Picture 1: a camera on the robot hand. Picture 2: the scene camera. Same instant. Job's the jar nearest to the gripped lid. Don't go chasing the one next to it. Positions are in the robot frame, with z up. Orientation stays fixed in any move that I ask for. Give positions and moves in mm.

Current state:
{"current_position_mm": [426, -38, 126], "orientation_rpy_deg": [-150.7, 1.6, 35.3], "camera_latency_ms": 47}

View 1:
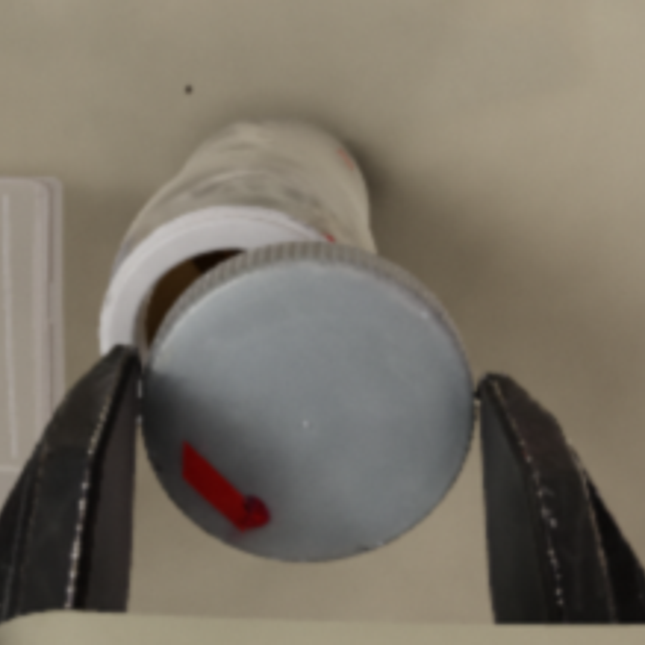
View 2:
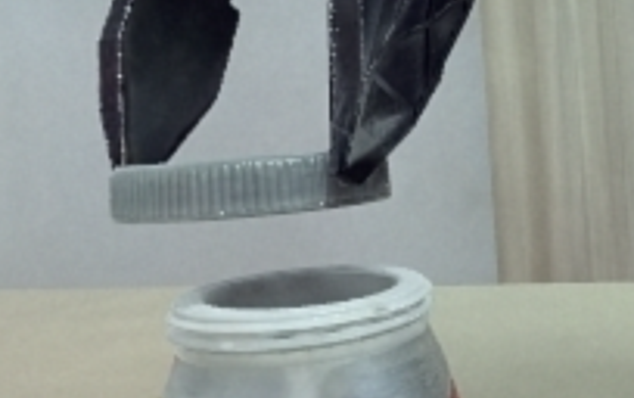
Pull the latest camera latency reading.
47 ms
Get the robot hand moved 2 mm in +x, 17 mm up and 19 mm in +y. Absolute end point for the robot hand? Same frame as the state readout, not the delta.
[428, -19, 143]
